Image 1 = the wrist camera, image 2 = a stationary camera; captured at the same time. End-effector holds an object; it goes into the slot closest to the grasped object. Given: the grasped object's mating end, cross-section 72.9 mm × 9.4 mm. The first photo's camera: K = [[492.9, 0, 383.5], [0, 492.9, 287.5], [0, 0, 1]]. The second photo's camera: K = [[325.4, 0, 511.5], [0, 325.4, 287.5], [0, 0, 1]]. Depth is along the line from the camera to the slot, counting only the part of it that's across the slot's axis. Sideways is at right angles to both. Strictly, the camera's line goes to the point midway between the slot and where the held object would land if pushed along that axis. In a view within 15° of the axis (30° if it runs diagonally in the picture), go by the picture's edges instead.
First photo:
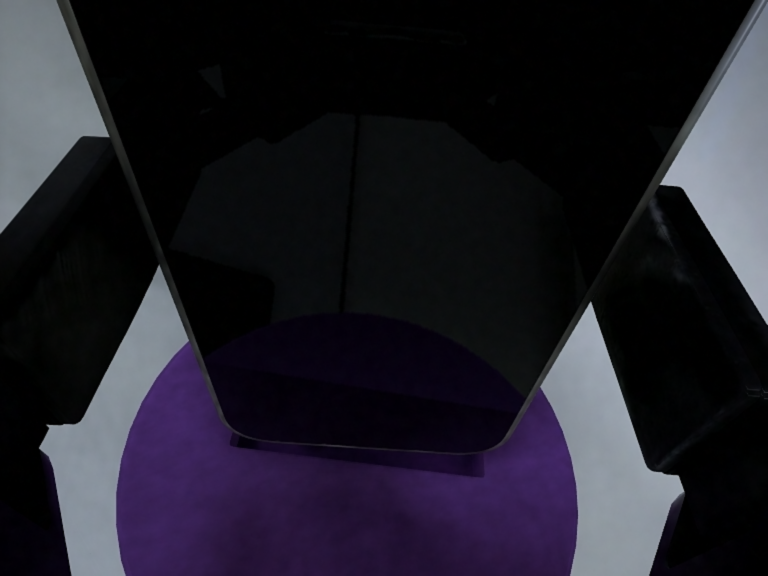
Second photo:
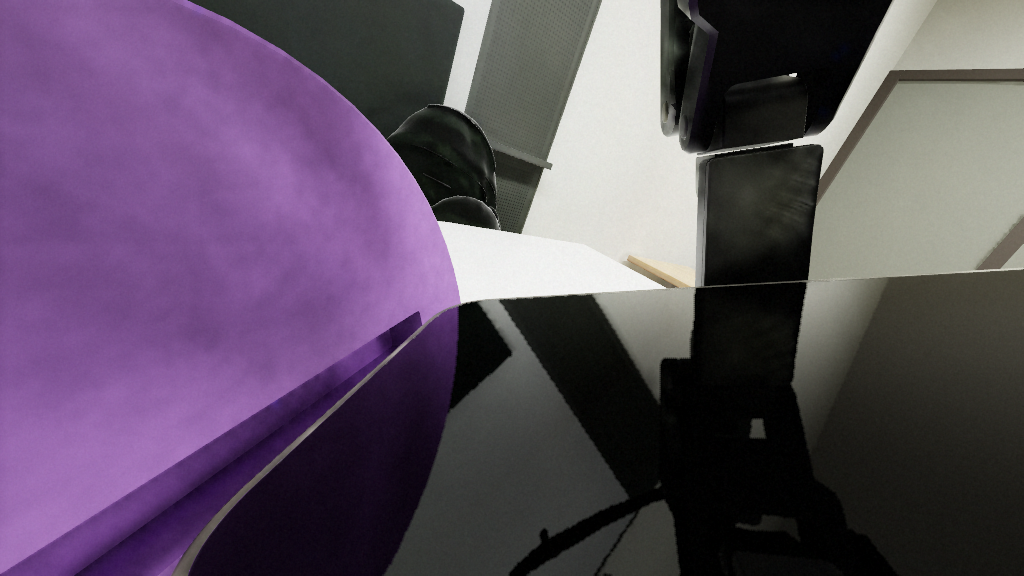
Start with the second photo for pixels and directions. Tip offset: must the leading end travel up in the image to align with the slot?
No
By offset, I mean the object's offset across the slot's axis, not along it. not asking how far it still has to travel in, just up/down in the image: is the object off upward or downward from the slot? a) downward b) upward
b
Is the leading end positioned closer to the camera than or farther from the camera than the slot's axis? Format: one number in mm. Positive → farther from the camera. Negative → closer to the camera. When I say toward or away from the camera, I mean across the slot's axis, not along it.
-2
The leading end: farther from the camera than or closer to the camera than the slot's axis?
Closer
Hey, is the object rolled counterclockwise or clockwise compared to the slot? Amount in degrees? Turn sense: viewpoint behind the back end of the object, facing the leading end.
1.8 degrees counterclockwise
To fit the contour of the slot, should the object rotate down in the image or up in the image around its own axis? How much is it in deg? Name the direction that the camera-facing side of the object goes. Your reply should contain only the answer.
1.8 degrees up
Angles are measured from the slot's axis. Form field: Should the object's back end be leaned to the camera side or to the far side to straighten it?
The back end should be leaned 3.4° to the camera side.
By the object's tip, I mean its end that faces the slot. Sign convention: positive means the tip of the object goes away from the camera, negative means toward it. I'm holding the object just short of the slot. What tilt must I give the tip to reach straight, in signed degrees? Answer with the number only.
3.4
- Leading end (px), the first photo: [364, 433]
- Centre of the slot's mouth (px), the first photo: [360, 443]
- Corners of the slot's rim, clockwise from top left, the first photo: [239, 409], [482, 440], [484, 478], [228, 446]
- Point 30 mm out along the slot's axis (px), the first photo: [373, 393]
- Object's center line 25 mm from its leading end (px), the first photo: [369, 386]
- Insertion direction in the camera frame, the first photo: [-0.14, 0.65, 0.74]
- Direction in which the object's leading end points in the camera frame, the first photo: [-0.07, 0.66, 0.75]
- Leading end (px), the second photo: [376, 392]
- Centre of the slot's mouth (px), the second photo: [322, 402]
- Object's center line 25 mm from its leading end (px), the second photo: [510, 393]
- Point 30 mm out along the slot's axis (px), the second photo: [462, 413]
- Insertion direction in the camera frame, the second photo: [-0.96, 0.04, 0.29]
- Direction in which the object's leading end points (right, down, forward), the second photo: [-0.97, 0.06, 0.22]
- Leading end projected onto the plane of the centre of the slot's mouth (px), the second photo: [317, 389]
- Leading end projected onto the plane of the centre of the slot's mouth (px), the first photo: [359, 453]
